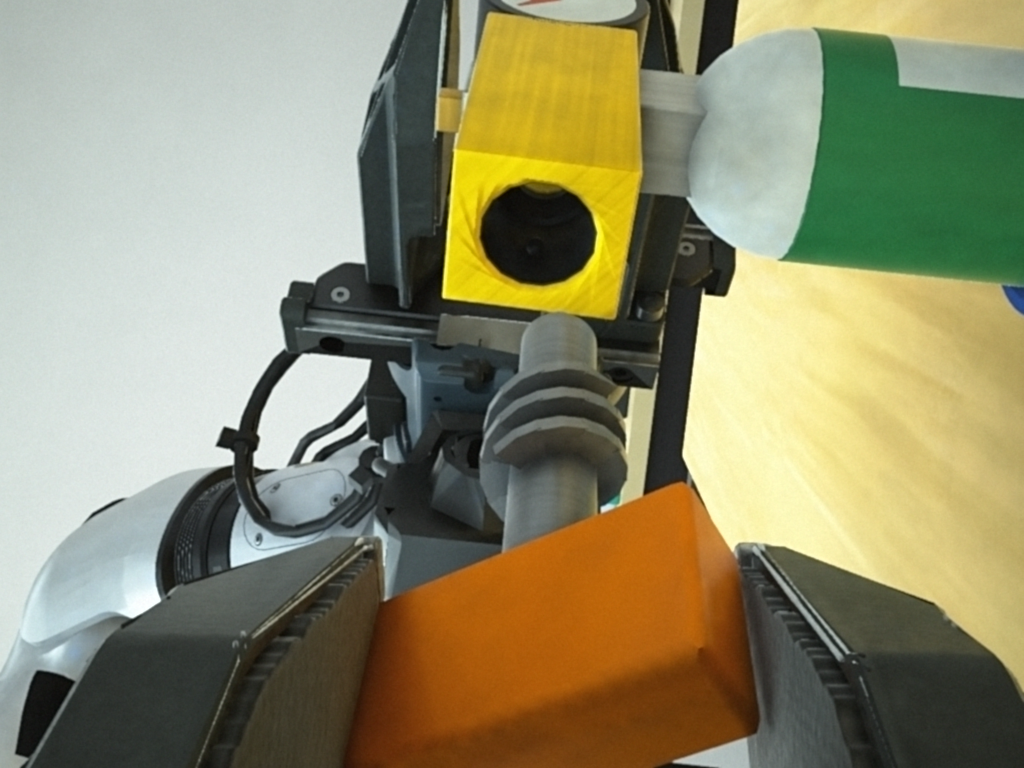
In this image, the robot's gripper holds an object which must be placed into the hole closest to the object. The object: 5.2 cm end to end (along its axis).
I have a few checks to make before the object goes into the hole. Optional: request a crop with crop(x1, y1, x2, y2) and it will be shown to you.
crop(310, 0, 920, 610)
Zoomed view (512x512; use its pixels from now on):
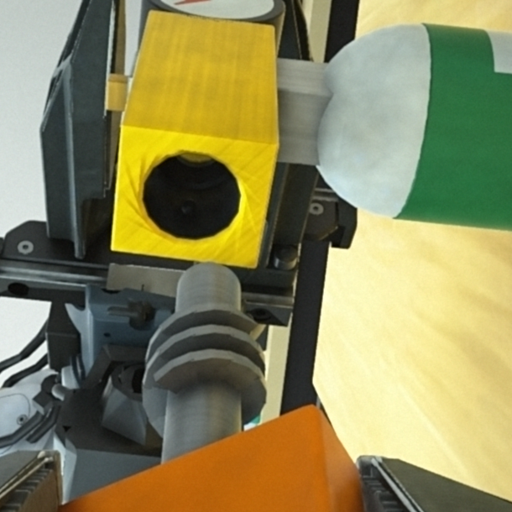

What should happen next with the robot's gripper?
Tilt the object's rear end 2.7 degrees away from the viewer, pivoting on its leading end. Move the object 2.9 mm to the left. Then guide it straight in.
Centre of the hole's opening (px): (190, 199)
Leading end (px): (209, 269)
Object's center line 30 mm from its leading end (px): (202, 440)
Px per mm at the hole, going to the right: 7.6
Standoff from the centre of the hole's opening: 18.9 mm
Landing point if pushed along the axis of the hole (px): (213, 188)
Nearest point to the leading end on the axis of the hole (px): (183, 280)
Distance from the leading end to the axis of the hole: 3.4 mm
